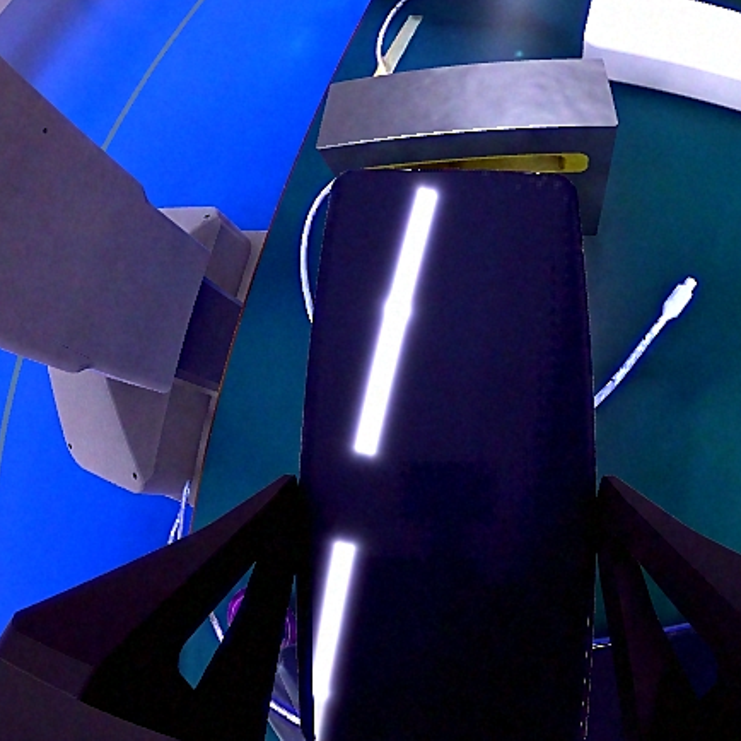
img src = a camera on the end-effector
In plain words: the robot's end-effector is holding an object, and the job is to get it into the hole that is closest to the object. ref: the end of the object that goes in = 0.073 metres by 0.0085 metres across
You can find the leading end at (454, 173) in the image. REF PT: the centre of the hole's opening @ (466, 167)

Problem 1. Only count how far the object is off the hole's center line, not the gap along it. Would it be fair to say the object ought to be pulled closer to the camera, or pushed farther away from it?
pushed
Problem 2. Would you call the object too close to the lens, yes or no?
Yes
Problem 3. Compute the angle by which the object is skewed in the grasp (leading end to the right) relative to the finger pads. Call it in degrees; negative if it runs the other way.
0
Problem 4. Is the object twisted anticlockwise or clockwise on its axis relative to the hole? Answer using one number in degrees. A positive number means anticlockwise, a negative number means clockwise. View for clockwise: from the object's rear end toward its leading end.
-10
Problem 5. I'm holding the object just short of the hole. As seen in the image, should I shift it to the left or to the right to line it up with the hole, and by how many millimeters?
To the right, 4 mm
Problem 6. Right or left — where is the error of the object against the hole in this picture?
Left
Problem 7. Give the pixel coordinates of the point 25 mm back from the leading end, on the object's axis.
(452, 246)
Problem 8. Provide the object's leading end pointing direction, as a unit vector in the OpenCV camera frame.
[0.02, -0.95, 0.30]
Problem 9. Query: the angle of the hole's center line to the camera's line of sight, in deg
53
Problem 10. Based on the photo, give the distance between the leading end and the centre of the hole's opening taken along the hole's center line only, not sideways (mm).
24
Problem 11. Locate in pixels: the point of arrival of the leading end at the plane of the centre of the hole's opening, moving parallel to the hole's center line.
(456, 115)
